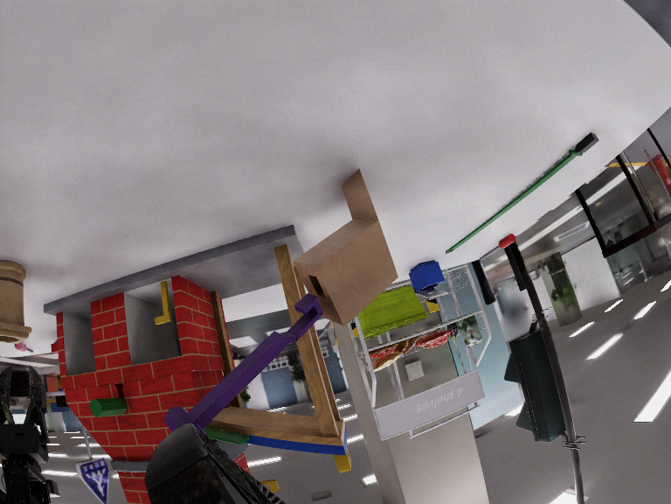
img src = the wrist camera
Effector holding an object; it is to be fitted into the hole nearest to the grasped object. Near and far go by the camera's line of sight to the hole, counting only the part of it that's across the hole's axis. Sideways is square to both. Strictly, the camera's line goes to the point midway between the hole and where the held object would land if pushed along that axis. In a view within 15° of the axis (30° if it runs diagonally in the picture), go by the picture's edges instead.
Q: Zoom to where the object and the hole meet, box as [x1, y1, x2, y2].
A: [220, 240, 350, 370]
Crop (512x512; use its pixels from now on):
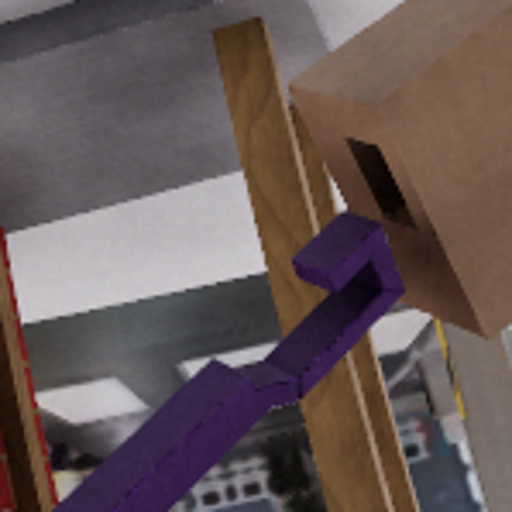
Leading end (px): x=375, y=250
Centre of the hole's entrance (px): x=381, y=184
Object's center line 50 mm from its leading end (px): x=144, y=478
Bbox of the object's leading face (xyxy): [343, 207, 407, 291]
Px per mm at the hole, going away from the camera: 2.5
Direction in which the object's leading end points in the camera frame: [0.60, -0.55, 0.59]
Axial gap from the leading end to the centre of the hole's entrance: 0.0069 m
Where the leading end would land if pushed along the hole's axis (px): x=408, y=224
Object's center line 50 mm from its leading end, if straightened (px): x=116, y=455
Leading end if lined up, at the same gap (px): x=348, y=209
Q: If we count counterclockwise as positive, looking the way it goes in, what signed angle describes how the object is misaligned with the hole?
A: -11°
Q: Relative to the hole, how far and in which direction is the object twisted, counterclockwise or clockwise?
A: It's twisted 11° clockwise.
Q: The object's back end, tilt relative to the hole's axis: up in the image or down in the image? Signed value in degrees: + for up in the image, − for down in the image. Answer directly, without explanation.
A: -5
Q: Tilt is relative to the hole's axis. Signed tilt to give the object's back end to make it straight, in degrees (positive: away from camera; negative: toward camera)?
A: +6°
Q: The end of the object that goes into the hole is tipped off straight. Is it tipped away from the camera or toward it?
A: away
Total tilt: 8 degrees
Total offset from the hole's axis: 0.0076 m
